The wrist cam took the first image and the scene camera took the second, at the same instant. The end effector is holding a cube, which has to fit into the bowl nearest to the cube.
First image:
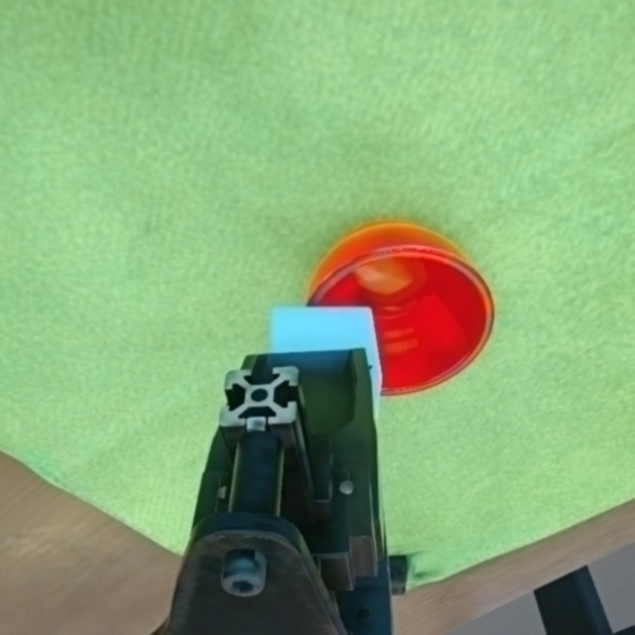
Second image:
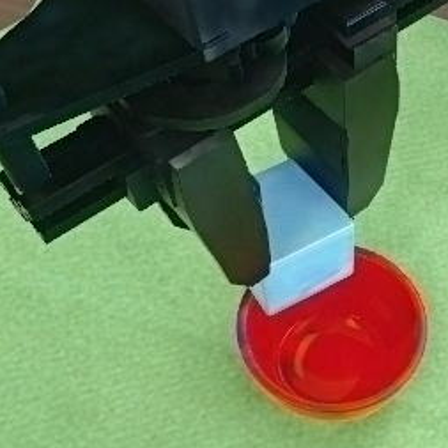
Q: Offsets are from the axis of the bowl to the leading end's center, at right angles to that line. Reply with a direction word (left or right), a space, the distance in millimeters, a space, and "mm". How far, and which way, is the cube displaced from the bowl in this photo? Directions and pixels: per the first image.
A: left 19.3 mm
